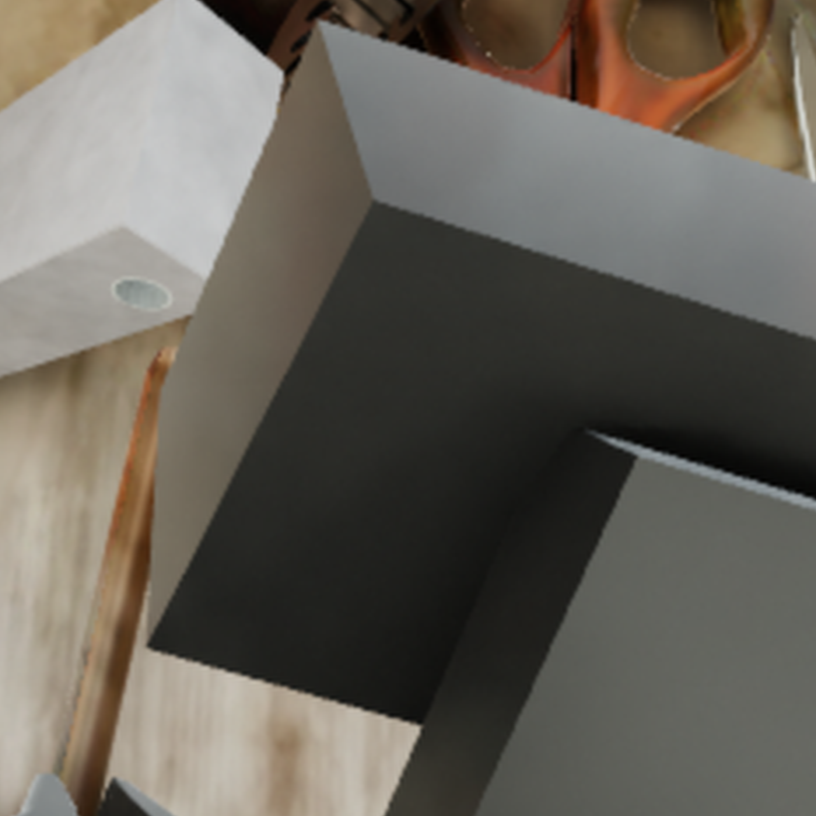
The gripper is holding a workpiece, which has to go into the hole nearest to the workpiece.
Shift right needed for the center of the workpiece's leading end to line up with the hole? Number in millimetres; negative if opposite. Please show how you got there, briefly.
Leading end at (174, 355), hole at (141, 294)
Gap along the axis ≈ 9.9 mm
Pushed straight in, it lands at (184, 308)
Its miss has a component of 44.7 px right
Scale that way ≈ 5.32 px/mm
Offset = 44.7 / 5.32 = 8.4 mm
=> -8.4
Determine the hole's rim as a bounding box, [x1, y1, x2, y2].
[113, 279, 169, 308]
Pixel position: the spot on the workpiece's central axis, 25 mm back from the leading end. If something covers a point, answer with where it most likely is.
(145, 479)
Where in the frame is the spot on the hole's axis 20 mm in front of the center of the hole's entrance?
(119, 390)
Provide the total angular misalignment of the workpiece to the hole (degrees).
1
